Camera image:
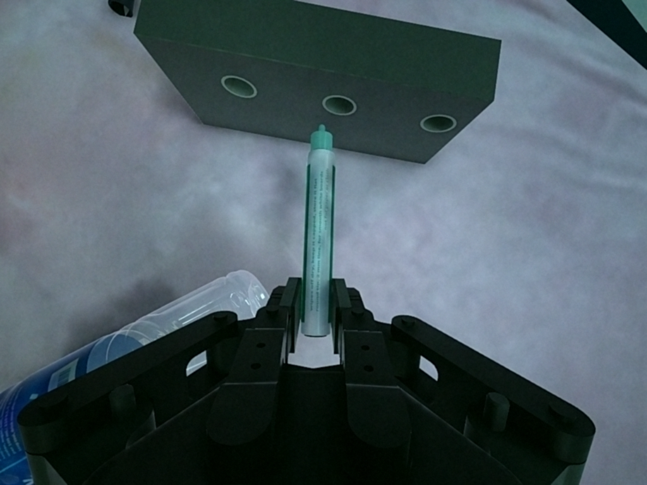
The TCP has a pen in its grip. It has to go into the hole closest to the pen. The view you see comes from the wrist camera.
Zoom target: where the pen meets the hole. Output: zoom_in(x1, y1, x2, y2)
zoom_in(260, 70, 390, 200)
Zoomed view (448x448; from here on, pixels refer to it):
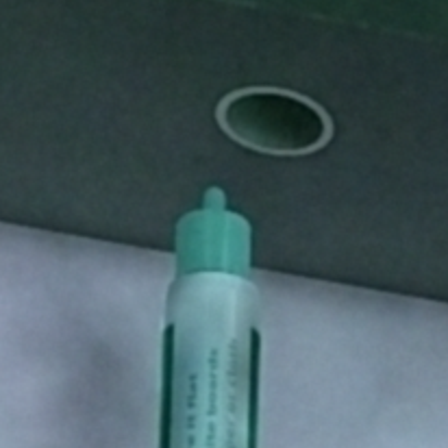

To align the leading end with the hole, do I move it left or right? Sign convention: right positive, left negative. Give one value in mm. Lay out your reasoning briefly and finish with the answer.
Leading end at x=214, y=188, hole at x=274, y=122
Gap along the axis ≈ 13.3 mm
Pushed straight in, it lands at x=227, y=115
Its miss has a component of 47.2 px left
Scale that way ≈ 5.87 px/mm
Offset = 47.2 / 5.87 = 8.0 mm
=> 8.0

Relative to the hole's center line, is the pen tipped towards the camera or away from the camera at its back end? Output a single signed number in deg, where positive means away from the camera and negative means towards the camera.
-5

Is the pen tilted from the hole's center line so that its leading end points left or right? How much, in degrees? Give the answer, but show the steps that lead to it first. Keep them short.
Leading end at x=214, y=188
30 mm back along its center line: x=209, y=356
If it were straight, that would be at x=184, y=358
The difference has a component of 24.3 px right
At about 6.04 px/mm, that's 24.3 / 6.04 = 4.0 mm
Its back end leans asin(4.0 / 30) = 8° that way, so its leading end points left
=> left, 8 degrees
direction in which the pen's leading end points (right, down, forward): [0.03, -0.99, 0.16]
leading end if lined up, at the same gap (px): x=261, y=196
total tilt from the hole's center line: 9 degrees
